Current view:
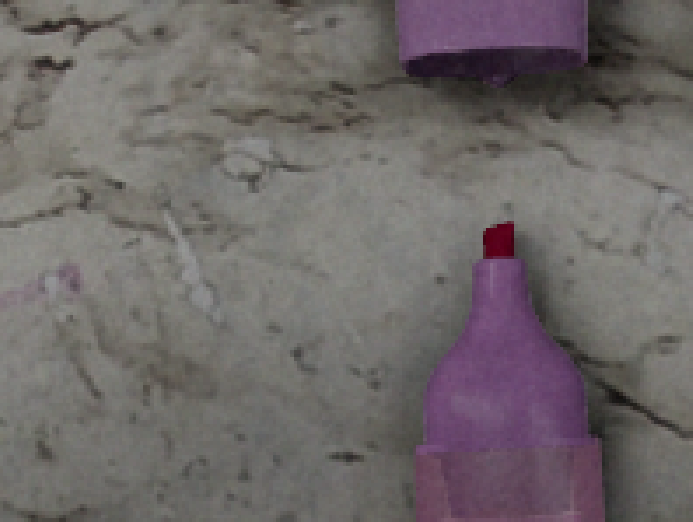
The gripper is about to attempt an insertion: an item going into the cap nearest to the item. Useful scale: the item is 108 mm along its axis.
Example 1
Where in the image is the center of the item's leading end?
(498, 221)
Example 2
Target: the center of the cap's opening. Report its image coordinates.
(494, 62)
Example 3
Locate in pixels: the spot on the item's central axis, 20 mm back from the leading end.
(504, 365)
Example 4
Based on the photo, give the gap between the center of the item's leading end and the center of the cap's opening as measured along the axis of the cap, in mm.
21.1
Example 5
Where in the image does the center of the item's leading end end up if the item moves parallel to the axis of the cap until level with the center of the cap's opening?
(493, 74)
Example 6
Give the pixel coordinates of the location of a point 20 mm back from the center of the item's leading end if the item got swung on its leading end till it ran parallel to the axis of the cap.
(504, 365)
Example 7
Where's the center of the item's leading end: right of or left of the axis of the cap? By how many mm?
0.2 mm left
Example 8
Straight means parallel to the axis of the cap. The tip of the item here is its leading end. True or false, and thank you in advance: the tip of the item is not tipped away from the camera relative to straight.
False
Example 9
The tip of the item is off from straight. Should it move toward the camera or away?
toward
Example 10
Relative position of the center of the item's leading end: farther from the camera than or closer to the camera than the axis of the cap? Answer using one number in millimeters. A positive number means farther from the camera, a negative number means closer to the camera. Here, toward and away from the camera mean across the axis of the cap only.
6.3
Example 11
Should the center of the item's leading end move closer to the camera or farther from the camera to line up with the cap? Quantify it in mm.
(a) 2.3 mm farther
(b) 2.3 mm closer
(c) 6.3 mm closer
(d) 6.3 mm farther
c
